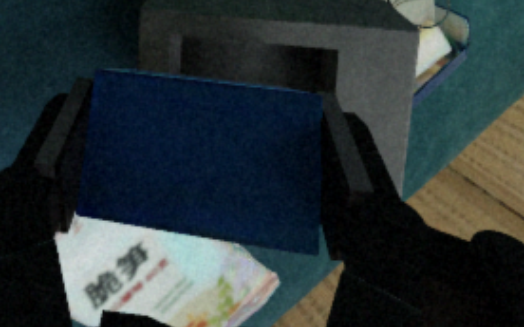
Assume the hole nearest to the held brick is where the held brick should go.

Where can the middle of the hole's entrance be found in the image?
(248, 91)
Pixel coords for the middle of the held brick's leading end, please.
(197, 126)
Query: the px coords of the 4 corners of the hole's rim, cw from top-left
(169, 34), (339, 49), (330, 150), (166, 128)
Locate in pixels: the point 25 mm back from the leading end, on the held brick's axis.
(197, 134)
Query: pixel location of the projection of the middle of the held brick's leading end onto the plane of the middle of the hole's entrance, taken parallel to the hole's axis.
(201, 109)
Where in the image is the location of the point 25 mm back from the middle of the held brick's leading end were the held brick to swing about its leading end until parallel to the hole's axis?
(189, 162)
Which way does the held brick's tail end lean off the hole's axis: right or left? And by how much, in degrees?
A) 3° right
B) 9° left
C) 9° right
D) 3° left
A
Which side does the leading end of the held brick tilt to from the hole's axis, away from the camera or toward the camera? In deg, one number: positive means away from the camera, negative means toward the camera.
23
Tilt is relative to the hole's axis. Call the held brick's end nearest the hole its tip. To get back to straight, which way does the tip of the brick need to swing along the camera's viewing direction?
Toward the camera
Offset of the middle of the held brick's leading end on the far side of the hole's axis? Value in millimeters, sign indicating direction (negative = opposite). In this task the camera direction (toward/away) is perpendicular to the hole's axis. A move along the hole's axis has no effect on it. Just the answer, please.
12.1
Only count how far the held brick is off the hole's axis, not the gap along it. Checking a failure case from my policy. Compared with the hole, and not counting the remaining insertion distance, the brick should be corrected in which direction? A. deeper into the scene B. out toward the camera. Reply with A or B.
B
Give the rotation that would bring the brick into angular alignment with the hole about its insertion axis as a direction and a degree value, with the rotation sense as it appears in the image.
anticlockwise 2 deg
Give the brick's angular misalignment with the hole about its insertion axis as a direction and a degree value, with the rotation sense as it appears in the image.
clockwise 2 deg
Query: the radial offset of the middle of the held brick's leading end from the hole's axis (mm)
21.8 mm
